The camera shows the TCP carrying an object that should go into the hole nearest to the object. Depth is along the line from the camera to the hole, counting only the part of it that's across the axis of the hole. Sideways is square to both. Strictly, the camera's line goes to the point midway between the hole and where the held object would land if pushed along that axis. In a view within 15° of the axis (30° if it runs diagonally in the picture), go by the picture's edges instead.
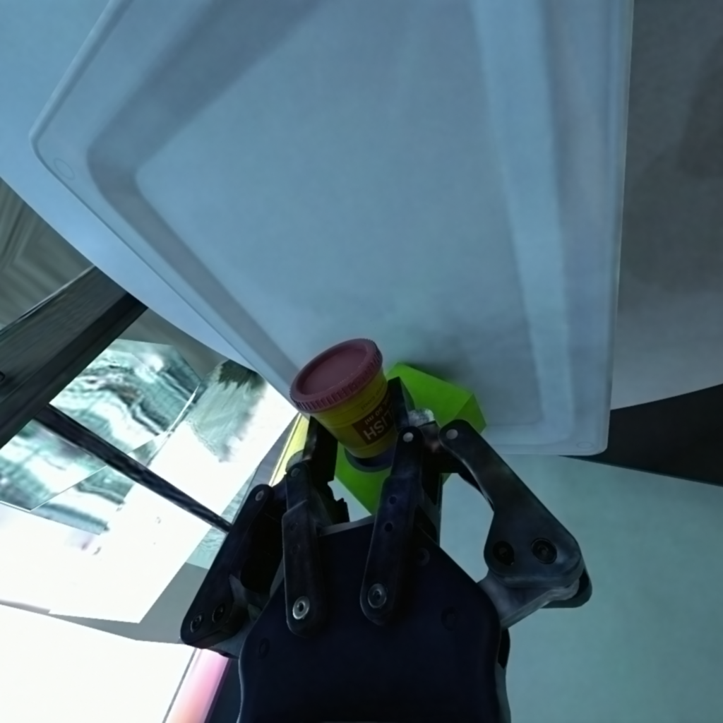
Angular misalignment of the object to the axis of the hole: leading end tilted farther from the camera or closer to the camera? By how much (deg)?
closer, 11°
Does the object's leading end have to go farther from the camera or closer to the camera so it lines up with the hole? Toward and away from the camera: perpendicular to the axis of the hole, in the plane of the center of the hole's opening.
farther
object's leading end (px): (374, 432)
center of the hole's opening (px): (377, 435)
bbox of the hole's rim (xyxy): [348, 408, 408, 466]
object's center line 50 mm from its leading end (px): (331, 367)
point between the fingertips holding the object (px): (360, 400)
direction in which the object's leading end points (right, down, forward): [0.46, 0.77, 0.44]
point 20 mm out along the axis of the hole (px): (363, 418)
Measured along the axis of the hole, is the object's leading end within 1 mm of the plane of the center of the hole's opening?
no
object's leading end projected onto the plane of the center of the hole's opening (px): (386, 446)
